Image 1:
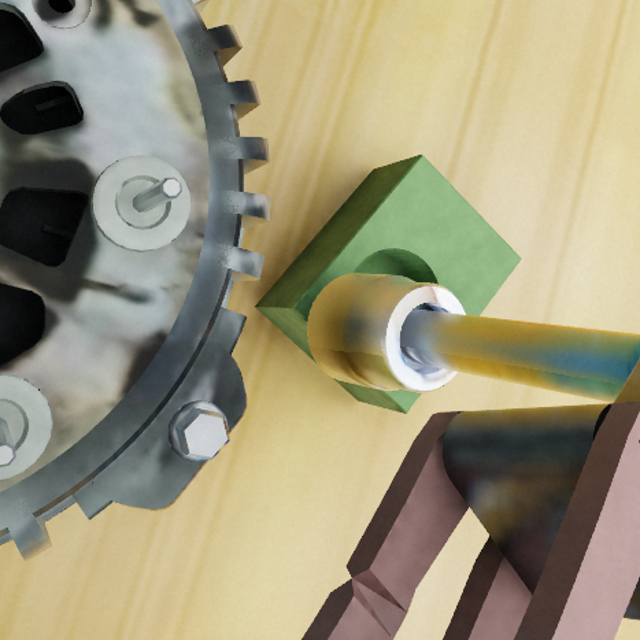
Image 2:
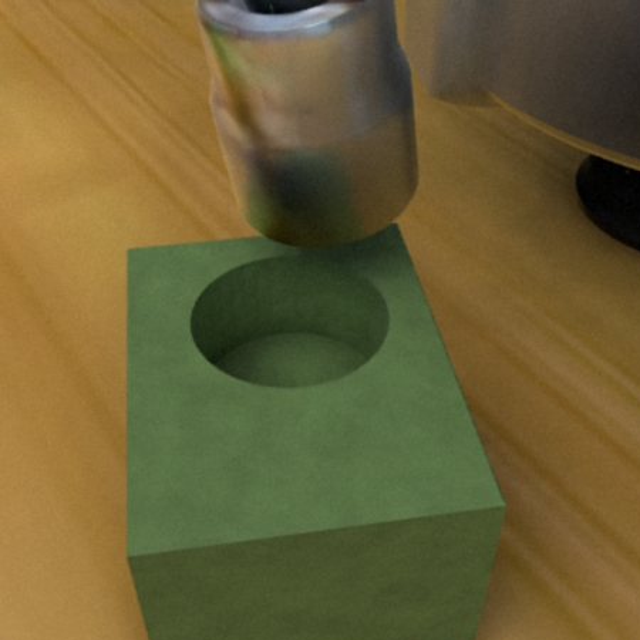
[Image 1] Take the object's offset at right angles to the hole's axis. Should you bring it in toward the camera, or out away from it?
Out away from it
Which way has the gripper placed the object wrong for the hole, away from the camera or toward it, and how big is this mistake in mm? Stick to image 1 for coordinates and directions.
Toward the camera, 18.1 mm.
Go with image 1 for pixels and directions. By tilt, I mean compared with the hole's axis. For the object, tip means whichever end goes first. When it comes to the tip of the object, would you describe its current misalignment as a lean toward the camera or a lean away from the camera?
Toward
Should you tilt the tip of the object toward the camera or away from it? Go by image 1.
away
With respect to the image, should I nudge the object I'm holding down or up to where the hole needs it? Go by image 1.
up
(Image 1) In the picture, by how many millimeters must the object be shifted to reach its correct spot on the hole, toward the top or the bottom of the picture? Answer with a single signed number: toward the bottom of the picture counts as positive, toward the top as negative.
-8.3 mm
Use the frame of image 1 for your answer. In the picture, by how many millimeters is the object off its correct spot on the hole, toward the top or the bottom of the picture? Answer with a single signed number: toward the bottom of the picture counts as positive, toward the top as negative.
+8.3 mm
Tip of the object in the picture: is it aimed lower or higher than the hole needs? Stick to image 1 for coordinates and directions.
higher
